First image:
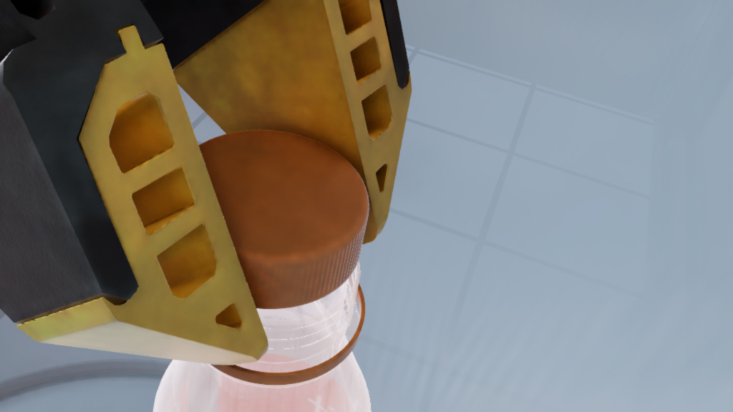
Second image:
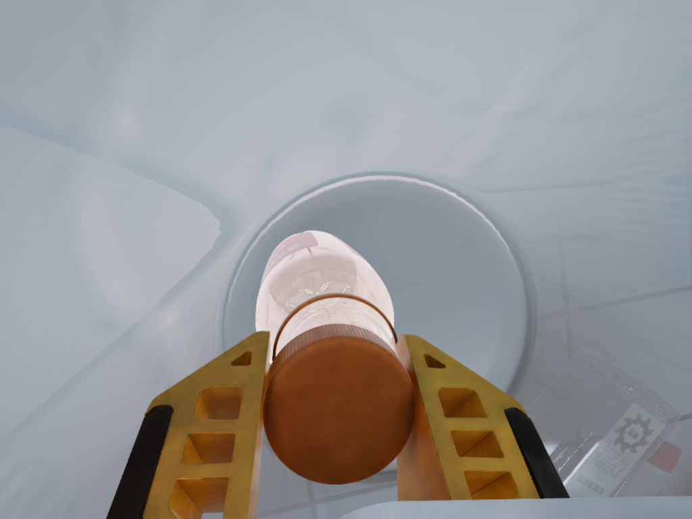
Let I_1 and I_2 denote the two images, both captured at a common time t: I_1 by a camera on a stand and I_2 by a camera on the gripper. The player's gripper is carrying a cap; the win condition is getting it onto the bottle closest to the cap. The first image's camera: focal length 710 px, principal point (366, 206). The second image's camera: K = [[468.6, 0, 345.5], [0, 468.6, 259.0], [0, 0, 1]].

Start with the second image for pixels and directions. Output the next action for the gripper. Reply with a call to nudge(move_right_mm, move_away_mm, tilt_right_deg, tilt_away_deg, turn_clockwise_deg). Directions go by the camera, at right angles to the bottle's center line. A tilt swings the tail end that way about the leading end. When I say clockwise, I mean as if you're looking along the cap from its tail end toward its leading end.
nudge(3.1, -4.3, 0, 1, 0)
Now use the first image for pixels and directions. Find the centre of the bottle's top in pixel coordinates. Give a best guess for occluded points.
(279, 261)
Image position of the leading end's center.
(266, 234)
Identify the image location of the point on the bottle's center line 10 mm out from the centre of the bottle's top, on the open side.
(282, 226)
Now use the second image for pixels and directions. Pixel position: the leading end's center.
(336, 393)
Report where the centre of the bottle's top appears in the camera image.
(341, 371)
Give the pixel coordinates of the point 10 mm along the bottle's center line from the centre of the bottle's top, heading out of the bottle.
(345, 385)
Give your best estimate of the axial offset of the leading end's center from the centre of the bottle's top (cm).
0.34 cm
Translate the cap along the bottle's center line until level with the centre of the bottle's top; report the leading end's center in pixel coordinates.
(334, 388)
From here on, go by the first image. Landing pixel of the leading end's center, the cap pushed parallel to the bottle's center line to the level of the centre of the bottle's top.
(265, 246)
